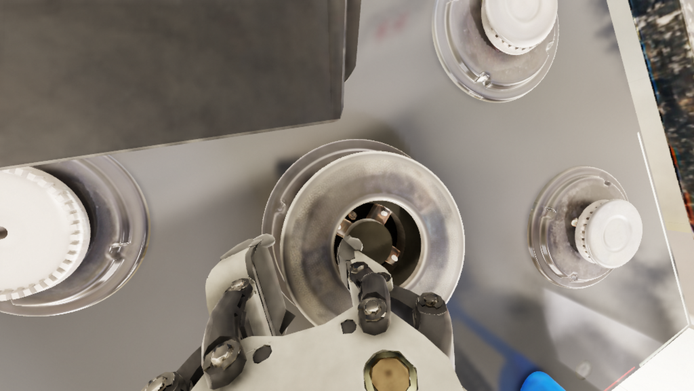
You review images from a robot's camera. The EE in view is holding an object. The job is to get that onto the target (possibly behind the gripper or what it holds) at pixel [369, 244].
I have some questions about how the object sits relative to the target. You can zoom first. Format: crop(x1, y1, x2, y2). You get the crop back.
crop(240, 71, 560, 391)
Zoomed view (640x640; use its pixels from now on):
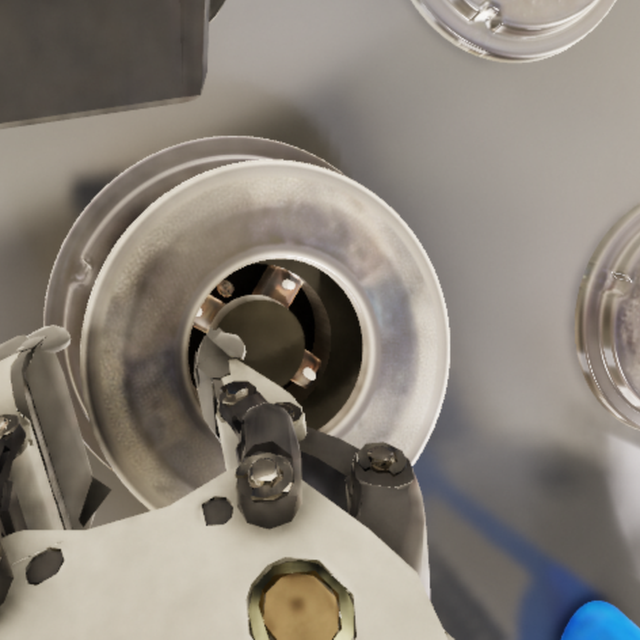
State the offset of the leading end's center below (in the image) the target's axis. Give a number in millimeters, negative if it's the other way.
-6
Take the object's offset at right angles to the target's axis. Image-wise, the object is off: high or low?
High
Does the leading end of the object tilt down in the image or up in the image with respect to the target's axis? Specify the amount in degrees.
5.1° down
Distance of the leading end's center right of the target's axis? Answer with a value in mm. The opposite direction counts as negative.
1
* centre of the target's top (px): (258, 347)
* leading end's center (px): (277, 349)
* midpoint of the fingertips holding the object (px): (139, 374)
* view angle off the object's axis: 21.8°
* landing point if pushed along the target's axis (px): (260, 333)
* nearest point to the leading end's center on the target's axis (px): (275, 366)
